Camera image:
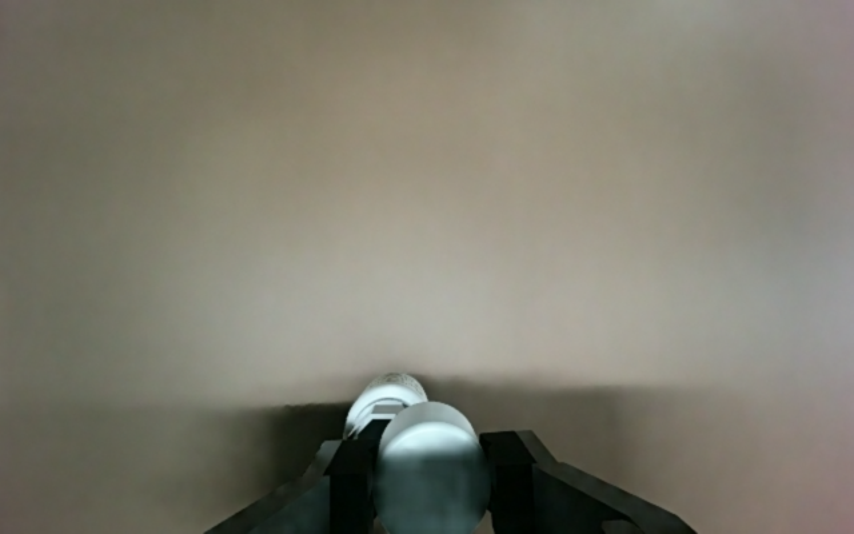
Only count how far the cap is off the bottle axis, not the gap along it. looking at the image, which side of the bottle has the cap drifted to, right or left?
right
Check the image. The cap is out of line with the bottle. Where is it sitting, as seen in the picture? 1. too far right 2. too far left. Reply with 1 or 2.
1
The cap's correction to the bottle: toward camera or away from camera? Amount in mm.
Away from camera, 1.6 mm.
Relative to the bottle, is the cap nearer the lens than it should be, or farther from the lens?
Nearer
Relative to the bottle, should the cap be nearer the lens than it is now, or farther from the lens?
Farther
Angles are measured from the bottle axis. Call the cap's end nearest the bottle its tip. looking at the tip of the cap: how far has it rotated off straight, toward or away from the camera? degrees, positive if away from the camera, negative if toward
-9°
